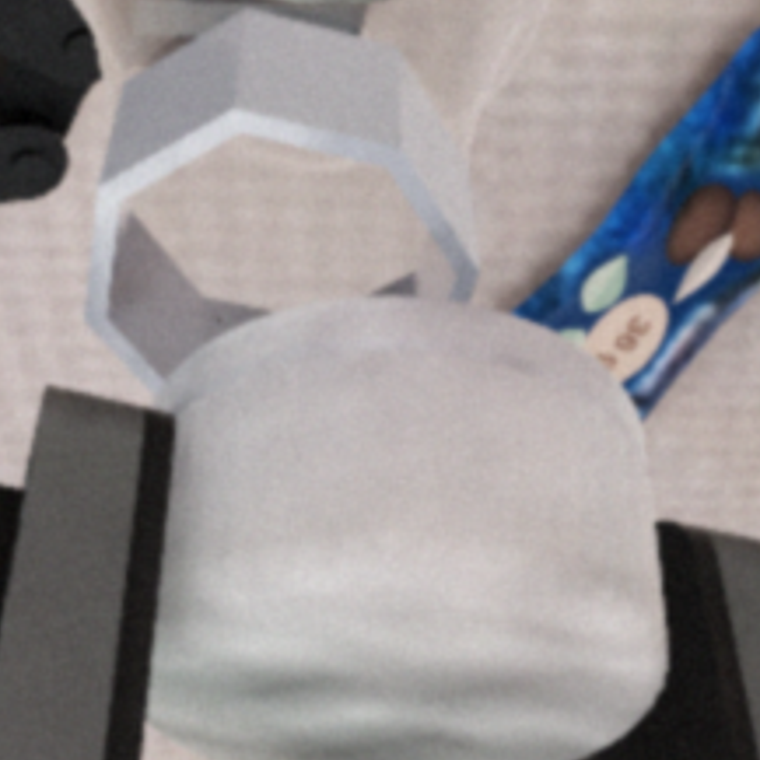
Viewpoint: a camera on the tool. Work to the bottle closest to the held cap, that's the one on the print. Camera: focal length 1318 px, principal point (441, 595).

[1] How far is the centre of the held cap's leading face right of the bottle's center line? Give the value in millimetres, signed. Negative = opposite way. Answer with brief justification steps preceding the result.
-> Leading end at (395, 463), bottle at (279, 295)
Gap along the axis ≈ 10.3 mm
Pushed straight on, it lands at (393, 363)
Its miss has a component of 114.7 px right
Scale that way ≈ 14.93 px/mm
Offset = 114.7 / 14.93 = 7.7 mm
=> 7.7
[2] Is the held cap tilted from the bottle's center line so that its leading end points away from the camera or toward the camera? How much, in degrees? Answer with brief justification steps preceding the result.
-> If it were straight, the held cap would be seen about 42° from end-on
It's seen about 55° from end-on
Its back end leans 55 - 42 = 13° away from the camera, so its leading end points toward the camera
=> Toward, 13°
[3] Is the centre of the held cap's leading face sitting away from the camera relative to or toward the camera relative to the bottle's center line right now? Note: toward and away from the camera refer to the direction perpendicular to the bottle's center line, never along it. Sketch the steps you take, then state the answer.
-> Leading end at (395, 463), bottle at (279, 295)
Gap along the axis ≈ 10.3 mm
Pushed straight on, it lands at (393, 363)
Its miss has a component of 62.6 px away from the camera
Scale that way ≈ 12.21 px/mm
Offset = 62.6 / 12.21 = 5.1 mm
=> Away
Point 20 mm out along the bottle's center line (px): (264, 507)
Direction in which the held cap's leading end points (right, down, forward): [-0.01, -0.87, 0.49]
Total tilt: 13°
